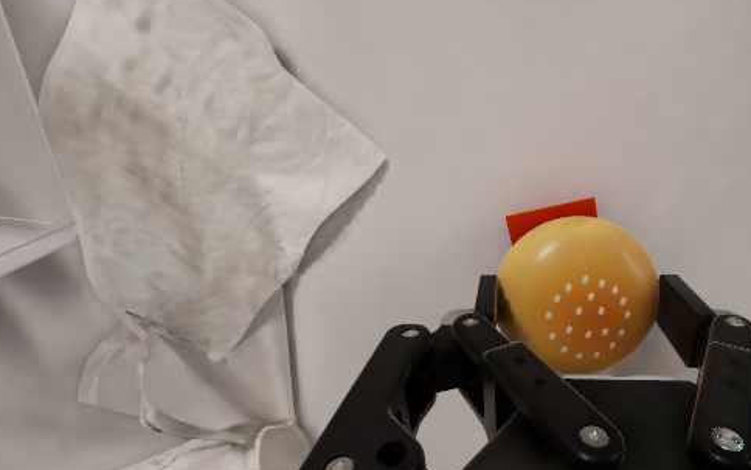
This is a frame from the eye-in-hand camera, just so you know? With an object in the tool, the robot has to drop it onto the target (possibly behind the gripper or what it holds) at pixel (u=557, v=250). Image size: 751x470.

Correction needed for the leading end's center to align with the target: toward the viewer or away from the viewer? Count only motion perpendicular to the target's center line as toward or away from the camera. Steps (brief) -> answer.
Leading end at (574, 298), target at (557, 250)
Gap along the axis ≈ 8.1 mm
Pushed straight on, it lands at (572, 290)
Its miss has a component of 42.9 px away from the viewer
Scale that way ≈ 1.99 px/mm
Offset = 42.9 / 1.99 = 21.6 mm
Answer: toward
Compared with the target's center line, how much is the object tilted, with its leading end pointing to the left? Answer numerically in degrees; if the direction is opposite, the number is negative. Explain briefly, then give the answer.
Leading end at (574, 298)
10 mm back along its center line: (578, 305)
If it were straight, that would be at (577, 308)
The difference has a component of 1.8 px to the right
At about 2.38 px/mm, that's 1.8 / 2.38 = 0.8 mm
Its back end leans asin(0.8 / 10) = 5° that way, so its leading end points to the left
Answer: 5
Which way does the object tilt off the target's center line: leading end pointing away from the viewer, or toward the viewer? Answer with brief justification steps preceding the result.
Leading end at (574, 298)
10 mm back along its center line: (578, 305)
If it were straight, that would be at (577, 308)
The difference has a component of 2.6 px toward the viewer
At about 2.06 px/mm, that's 2.6 / 2.06 = 1.3 mm
Its back end leans asin(1.3 / 10) = 7° that way, so its leading end points away from the viewer
Answer: away
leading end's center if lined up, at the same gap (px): (559, 256)
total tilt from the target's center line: 8 degrees
